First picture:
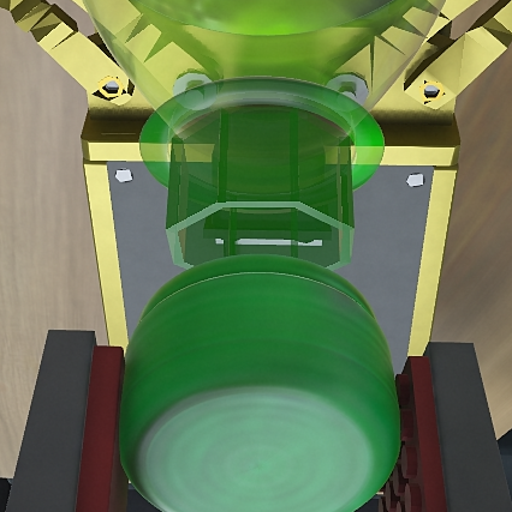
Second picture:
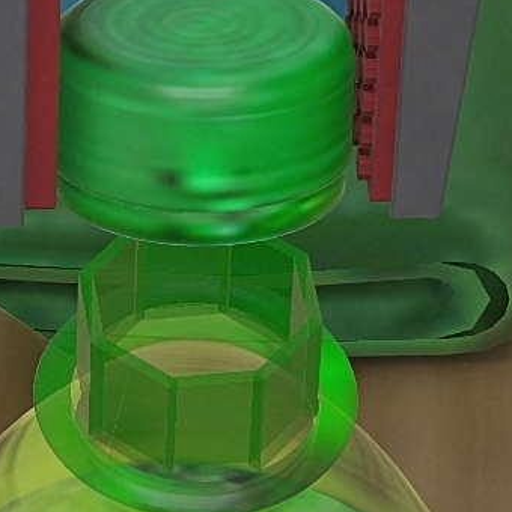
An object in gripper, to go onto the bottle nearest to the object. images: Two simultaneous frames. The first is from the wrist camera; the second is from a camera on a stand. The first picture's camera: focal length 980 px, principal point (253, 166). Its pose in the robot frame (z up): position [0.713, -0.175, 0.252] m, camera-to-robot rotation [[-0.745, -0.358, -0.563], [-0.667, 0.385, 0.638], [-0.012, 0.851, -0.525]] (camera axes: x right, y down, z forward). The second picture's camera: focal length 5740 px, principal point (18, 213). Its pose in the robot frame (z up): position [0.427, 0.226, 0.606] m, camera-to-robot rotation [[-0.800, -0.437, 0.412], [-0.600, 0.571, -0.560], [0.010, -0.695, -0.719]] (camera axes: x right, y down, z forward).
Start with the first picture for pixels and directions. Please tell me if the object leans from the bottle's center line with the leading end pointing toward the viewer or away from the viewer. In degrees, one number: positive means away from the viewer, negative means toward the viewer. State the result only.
21.4
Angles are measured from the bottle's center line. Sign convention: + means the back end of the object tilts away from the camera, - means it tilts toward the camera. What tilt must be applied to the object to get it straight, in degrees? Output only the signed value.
+21.4
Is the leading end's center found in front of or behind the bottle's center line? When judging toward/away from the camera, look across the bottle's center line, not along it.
in front
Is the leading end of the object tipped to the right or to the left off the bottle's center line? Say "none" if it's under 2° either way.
none
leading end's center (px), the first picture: (257, 341)
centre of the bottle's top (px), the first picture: (260, 246)
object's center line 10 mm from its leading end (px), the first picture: (258, 410)
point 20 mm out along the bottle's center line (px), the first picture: (259, 403)
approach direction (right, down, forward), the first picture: [0.01, -0.85, 0.53]
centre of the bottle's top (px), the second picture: (200, 298)
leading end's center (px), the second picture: (199, 186)
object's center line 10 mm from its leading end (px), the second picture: (200, 91)
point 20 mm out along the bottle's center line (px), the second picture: (207, 154)
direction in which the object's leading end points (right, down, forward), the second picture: [0.00, 0.91, 0.42]
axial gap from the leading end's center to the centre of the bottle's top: 13 mm
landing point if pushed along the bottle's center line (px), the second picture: (194, 282)
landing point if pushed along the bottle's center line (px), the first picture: (258, 238)
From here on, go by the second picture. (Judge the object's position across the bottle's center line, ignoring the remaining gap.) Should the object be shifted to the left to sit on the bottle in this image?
No
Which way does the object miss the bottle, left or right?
left
